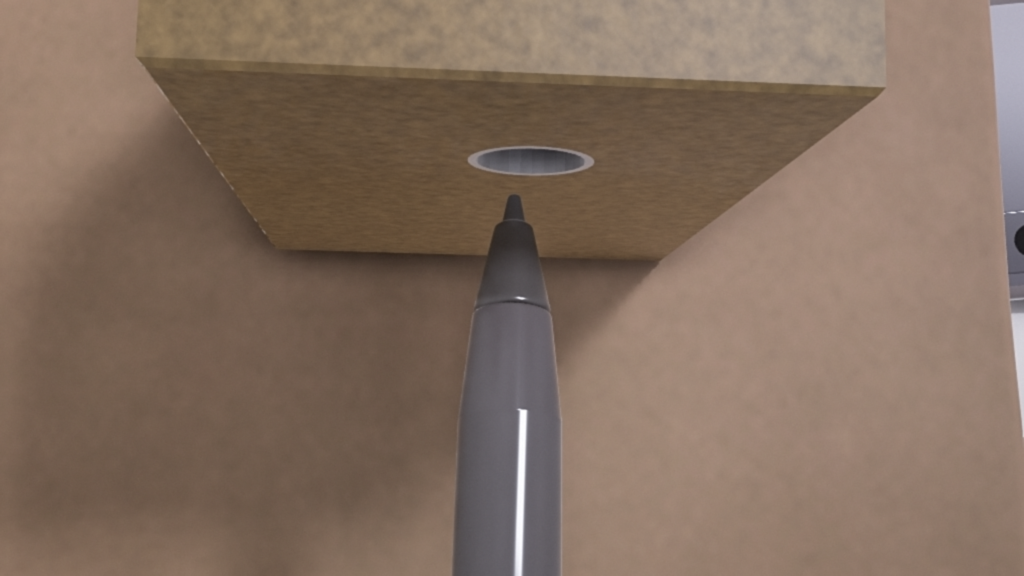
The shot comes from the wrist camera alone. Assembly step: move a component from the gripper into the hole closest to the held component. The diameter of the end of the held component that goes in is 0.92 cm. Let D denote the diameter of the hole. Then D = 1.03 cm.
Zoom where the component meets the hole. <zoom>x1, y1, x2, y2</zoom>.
<zoom>230, 10, 680, 460</zoom>
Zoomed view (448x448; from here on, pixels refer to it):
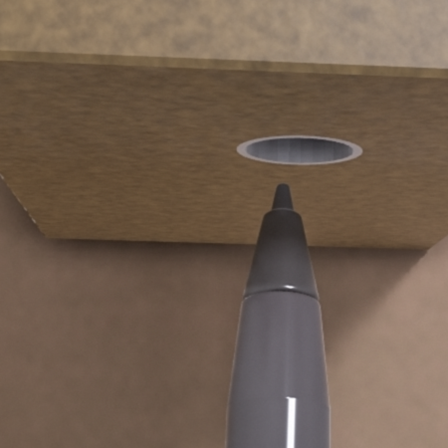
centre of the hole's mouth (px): (299, 150)
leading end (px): (283, 183)
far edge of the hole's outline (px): (298, 162)
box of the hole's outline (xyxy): [245, 137, 353, 162]
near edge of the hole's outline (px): (300, 137)
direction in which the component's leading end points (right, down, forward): [0.02, -0.94, 0.34]
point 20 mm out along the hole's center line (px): (295, 361)
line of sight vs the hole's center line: 77 deg
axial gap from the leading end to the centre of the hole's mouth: 3 mm
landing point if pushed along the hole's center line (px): (283, 150)
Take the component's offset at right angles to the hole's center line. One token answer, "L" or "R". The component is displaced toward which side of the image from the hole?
L
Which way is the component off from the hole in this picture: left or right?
left
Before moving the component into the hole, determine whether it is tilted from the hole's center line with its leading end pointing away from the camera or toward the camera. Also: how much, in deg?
away, 13 deg
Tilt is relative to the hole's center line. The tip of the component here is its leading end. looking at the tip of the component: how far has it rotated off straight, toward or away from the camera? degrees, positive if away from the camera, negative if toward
+13°
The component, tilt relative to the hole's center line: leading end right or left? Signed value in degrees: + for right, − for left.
0
